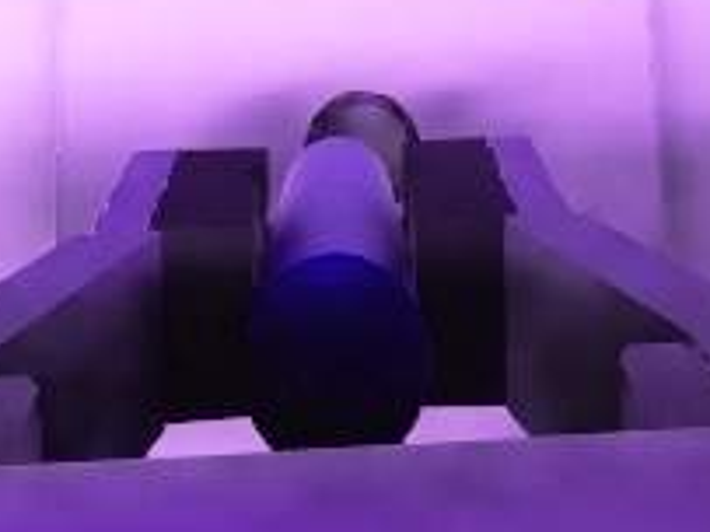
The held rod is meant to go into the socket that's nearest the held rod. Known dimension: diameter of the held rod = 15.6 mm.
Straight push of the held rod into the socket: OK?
No. Swing the held rod's back end 7° to the far side, pivoting on its leading end. Shift the held rod 4.7 mm right and 4.9 mm to the far side. Then guide it straight in.
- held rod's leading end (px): (337, 194)
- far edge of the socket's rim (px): (367, 203)
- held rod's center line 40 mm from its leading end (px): (336, 315)
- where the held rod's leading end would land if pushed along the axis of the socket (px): (335, 128)
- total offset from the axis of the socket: 6.8 mm
